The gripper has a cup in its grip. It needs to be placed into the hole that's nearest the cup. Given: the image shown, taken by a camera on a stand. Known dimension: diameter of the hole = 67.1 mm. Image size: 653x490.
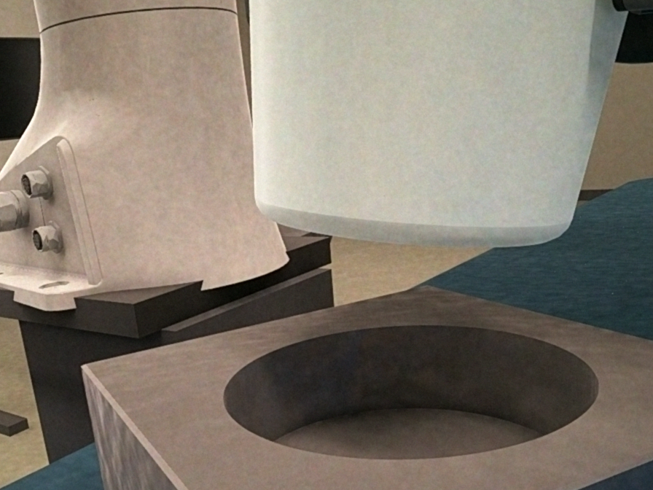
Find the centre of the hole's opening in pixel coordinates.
[400, 377]

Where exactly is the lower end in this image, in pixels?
[404, 224]

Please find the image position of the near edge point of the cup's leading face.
[408, 247]

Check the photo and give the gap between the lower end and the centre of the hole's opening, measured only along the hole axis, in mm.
24.9 mm

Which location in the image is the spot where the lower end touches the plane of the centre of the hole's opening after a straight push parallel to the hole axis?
[410, 337]

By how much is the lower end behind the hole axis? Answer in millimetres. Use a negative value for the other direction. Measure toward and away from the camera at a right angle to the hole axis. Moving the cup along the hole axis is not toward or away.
+24.5

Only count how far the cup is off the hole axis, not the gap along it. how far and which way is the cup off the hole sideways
2.3 mm right

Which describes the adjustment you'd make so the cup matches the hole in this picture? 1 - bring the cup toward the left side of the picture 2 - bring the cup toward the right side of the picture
1

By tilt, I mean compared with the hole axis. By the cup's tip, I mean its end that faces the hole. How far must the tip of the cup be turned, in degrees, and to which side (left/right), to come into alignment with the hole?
9 degrees, right

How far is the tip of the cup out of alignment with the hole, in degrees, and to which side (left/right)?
9 degrees, left
